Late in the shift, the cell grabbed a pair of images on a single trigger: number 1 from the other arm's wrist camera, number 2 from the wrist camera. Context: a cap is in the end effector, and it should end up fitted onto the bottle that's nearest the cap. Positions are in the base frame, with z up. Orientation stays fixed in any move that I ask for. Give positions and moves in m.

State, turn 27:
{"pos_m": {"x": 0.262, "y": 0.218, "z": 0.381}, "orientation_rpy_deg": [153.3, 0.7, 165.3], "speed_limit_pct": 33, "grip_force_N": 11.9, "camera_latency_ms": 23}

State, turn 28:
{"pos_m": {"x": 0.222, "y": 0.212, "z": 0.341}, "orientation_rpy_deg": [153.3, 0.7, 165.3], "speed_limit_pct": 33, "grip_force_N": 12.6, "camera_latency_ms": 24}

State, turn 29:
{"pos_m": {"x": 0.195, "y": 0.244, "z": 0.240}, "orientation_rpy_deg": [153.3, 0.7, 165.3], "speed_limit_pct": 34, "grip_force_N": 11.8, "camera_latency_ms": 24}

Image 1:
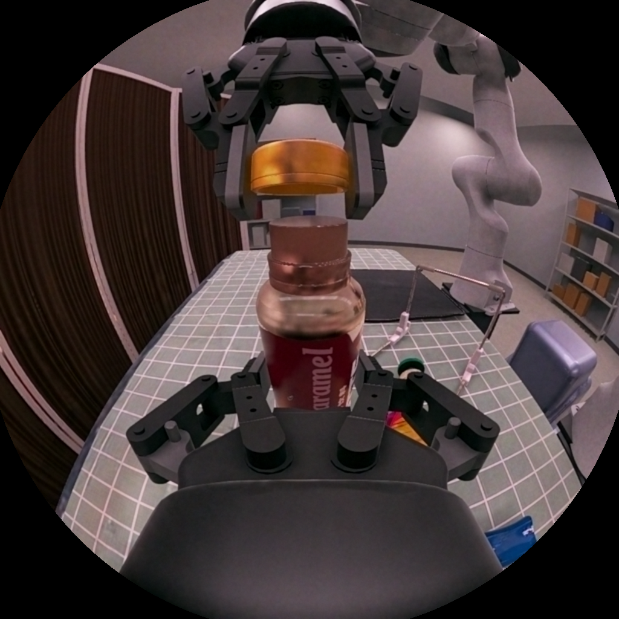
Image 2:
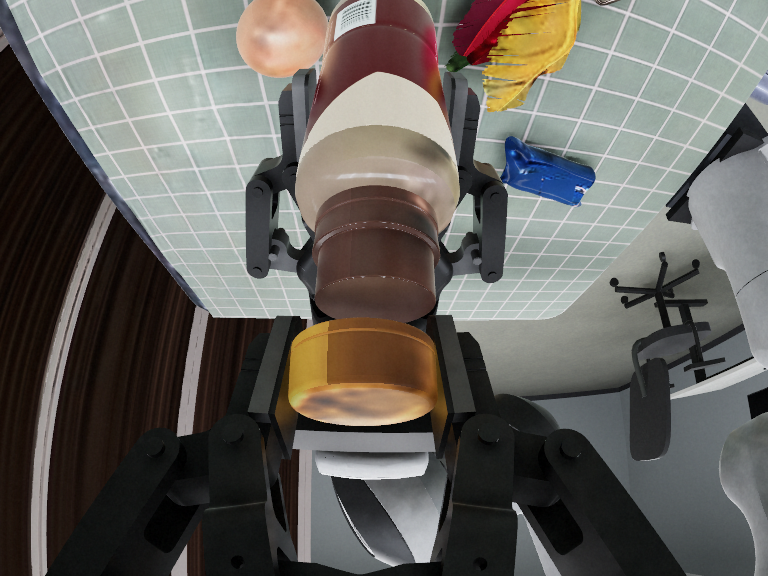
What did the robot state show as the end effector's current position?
{"x": 0.195, "y": 0.244, "z": 0.240}

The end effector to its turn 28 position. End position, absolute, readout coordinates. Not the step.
{"x": 0.222, "y": 0.212, "z": 0.341}

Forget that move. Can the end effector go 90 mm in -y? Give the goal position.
{"x": 0.195, "y": 0.154, "z": 0.240}
